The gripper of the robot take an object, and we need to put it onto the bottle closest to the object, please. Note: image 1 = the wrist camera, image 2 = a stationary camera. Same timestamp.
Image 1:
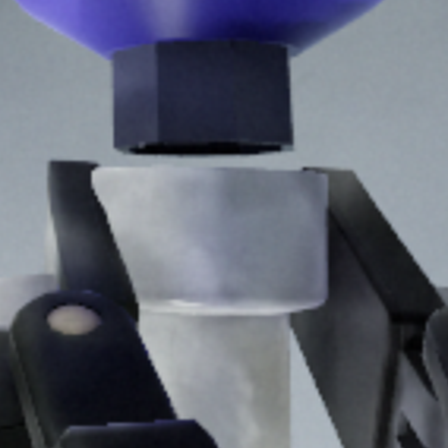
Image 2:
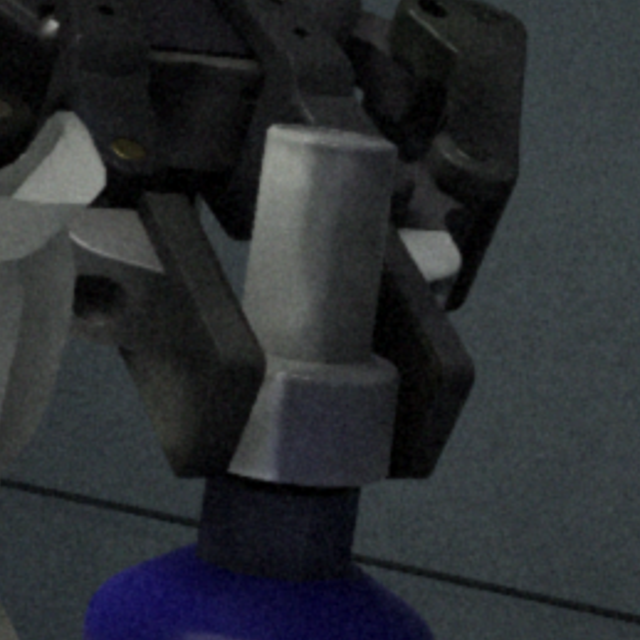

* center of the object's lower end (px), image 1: (207, 172)
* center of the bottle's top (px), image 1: (205, 149)
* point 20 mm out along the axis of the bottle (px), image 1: (211, 319)
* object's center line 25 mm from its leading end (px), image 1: (210, 387)
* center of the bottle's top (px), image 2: (285, 479)
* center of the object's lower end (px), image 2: (288, 459)
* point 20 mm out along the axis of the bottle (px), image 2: (304, 340)
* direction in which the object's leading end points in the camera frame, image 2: [-0.16, 0.97, 0.20]
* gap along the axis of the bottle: 3 mm
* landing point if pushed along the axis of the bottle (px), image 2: (285, 478)
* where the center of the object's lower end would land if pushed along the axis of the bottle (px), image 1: (206, 149)
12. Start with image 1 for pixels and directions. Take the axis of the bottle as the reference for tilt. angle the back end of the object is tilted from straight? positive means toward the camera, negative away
-2°
